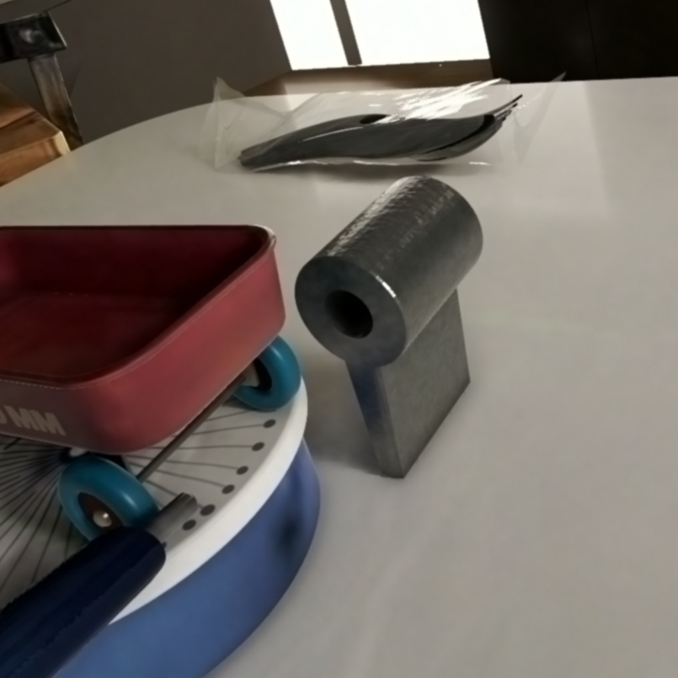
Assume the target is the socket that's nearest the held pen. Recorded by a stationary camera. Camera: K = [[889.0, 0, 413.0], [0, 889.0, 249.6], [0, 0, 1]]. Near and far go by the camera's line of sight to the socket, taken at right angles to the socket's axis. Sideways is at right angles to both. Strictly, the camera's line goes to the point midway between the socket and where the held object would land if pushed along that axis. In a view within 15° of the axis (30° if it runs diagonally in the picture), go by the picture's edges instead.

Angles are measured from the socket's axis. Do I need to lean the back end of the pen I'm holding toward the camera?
No.

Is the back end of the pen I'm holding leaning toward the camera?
Yes.

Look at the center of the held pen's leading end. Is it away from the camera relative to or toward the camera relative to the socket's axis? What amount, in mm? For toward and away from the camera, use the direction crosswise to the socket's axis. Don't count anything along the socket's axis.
Toward, 2 mm

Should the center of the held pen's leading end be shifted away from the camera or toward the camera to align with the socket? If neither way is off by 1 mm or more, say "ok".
Away
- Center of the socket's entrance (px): (348, 314)
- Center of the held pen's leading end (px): (192, 499)
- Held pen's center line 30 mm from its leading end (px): (44, 628)
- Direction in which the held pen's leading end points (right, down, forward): [0.49, -0.38, 0.79]

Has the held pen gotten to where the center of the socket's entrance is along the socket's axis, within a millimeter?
No
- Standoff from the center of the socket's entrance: 54 mm
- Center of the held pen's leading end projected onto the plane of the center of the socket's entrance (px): (360, 316)
